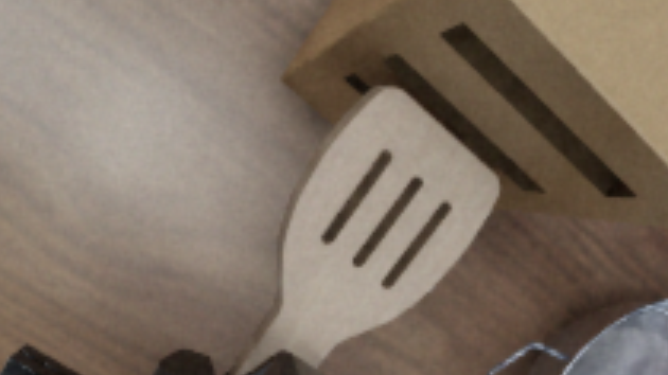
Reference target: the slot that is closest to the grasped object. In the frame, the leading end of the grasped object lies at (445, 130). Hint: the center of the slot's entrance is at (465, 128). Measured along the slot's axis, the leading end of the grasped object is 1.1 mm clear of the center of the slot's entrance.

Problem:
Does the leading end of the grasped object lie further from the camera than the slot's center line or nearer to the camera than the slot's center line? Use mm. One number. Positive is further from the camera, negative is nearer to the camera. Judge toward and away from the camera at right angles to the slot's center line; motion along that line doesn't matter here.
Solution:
5.8
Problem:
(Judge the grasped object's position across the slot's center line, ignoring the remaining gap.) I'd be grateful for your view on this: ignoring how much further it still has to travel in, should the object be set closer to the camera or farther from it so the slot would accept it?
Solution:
closer
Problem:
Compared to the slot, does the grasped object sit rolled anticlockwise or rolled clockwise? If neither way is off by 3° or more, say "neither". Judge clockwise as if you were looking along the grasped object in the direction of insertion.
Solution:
Clockwise
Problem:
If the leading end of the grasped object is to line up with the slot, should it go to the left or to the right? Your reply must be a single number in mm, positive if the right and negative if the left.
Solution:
3.3
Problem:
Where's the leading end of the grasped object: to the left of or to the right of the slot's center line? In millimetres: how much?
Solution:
Left, 3.3 mm
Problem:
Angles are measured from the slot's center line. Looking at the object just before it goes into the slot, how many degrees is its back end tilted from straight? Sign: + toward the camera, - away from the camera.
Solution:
-7°
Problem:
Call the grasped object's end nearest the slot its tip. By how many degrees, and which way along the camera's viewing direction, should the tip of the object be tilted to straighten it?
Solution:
7° away from the camera
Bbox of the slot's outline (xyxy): [381, 53, 547, 192]
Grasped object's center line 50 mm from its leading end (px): (314, 307)
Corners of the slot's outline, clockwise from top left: (381, 60), (397, 53), (547, 192), (523, 191)
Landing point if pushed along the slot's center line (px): (448, 126)
